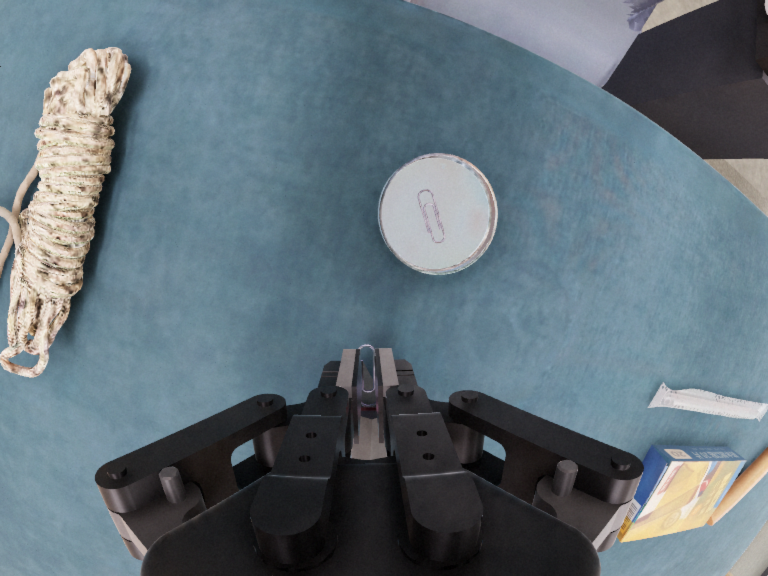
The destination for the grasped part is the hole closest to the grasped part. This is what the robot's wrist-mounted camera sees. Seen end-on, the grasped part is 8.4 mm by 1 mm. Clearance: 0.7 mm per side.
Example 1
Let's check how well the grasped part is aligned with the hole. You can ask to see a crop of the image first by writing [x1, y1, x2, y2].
[330, 320, 430, 420]
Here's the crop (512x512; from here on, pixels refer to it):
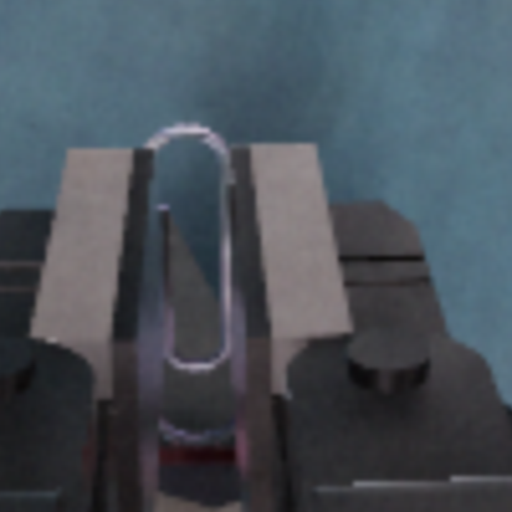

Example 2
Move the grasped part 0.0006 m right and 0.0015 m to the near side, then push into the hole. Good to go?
No. Tilt the grasped part's tail end 4.1° right, pivoting on its leading end. Then make that move, and push it straight in.

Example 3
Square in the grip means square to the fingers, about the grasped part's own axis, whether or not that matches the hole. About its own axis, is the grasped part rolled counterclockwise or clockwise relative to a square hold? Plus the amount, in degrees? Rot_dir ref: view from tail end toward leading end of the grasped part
3.3° counterclockwise

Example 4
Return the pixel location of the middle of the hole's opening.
[207, 455]

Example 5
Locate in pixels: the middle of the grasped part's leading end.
[200, 445]

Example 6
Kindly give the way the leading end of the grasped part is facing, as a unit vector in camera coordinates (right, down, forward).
[0.02, 0.98, 0.20]

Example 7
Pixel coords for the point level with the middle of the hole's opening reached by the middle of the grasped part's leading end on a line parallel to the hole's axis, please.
[200, 446]

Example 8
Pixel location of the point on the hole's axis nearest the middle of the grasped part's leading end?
[207, 454]

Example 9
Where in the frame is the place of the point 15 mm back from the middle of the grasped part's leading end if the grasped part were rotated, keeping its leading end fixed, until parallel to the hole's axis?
[208, 284]
